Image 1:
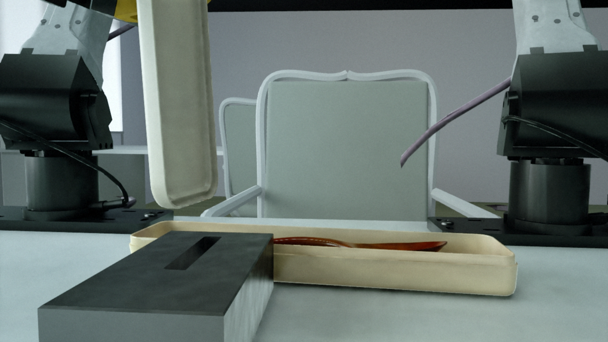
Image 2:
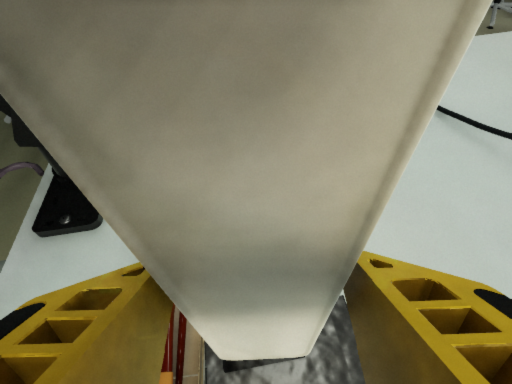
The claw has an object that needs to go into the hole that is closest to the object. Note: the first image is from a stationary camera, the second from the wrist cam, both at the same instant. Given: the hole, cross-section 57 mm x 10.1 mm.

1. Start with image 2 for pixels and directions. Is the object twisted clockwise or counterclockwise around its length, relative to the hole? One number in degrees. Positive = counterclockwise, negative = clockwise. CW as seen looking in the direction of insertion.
-7

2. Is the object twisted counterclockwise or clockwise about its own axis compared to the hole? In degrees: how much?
clockwise, 7°

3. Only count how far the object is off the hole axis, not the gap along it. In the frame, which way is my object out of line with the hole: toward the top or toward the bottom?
bottom

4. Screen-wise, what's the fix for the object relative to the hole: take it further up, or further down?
Take it further up on the screen.

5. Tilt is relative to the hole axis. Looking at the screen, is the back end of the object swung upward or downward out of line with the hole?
downward

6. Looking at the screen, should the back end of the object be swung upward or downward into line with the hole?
upward

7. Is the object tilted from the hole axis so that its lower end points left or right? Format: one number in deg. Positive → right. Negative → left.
0
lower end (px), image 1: (190, 203)
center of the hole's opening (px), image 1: (196, 250)
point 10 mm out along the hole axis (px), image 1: (196, 230)
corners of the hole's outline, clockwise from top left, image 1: (161, 269), (204, 236), (222, 236), (185, 270)
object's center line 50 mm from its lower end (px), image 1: (183, 99)
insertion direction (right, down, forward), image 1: [-0.01, 1.00, 0.08]
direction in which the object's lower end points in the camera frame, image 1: [0.05, 1.00, 0.07]
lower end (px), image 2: (264, 352)
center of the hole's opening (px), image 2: (264, 356)
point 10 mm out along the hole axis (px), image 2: (263, 353)
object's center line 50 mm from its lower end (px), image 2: (261, 333)
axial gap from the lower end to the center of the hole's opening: 23 mm
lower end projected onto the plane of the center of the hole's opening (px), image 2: (265, 361)
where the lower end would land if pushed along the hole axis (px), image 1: (190, 250)

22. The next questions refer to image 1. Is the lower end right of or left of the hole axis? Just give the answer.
left

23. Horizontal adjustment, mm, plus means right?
3 mm
